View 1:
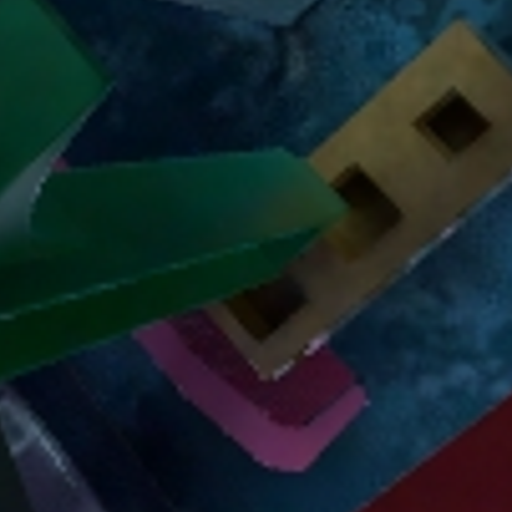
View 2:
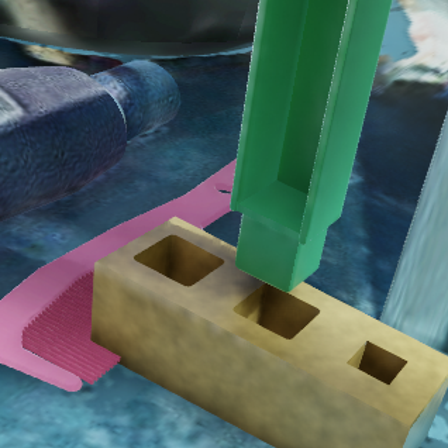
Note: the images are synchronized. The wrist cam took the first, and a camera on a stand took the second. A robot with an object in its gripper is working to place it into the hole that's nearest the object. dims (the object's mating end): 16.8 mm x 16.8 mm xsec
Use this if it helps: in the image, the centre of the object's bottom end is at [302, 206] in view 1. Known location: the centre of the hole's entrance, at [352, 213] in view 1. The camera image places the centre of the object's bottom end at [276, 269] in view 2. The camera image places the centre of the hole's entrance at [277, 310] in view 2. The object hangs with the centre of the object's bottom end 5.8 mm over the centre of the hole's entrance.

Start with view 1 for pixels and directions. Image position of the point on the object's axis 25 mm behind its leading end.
[269, 214]

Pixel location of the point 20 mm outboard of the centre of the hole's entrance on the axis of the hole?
[329, 218]

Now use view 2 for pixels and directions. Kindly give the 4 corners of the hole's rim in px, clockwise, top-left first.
[230, 310], [266, 281], [322, 310], [289, 341]

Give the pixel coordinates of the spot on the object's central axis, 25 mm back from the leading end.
[293, 185]

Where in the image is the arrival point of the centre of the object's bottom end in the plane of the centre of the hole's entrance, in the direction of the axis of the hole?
[273, 286]

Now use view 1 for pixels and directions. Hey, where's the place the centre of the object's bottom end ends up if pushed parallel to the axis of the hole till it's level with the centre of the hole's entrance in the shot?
[309, 205]

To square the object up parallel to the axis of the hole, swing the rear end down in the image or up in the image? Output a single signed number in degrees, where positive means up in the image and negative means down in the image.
1

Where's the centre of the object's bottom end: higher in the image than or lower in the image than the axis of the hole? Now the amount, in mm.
1.6 mm higher

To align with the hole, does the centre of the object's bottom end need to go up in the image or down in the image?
Down

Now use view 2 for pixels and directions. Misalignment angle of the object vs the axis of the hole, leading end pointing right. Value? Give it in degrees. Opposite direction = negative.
1
